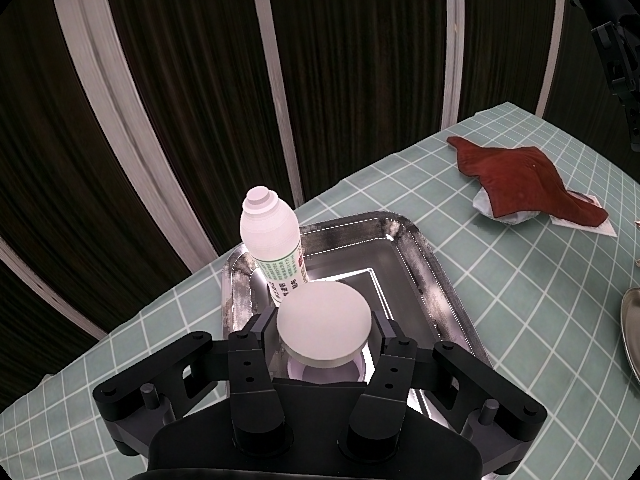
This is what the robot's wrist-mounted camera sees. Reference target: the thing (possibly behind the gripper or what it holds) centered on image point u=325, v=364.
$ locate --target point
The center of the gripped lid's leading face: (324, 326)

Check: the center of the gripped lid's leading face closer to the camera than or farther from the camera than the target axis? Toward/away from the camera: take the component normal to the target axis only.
farther
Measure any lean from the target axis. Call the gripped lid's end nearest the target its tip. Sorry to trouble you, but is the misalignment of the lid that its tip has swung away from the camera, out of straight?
No
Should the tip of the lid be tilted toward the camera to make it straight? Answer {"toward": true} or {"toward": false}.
{"toward": false}
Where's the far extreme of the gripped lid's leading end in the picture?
(313, 292)
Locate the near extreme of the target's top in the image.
(336, 400)
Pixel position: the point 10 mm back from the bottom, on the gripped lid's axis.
(324, 317)
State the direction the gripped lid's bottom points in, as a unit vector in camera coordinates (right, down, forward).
[0.00, 0.75, 0.66]
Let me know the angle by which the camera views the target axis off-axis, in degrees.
15.4°
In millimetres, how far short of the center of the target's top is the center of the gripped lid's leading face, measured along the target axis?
9.4 mm
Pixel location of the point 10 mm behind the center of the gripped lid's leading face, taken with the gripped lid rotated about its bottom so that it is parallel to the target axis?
(322, 319)
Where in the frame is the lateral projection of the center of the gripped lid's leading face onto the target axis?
(324, 360)
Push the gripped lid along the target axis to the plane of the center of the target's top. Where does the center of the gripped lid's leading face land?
(325, 332)
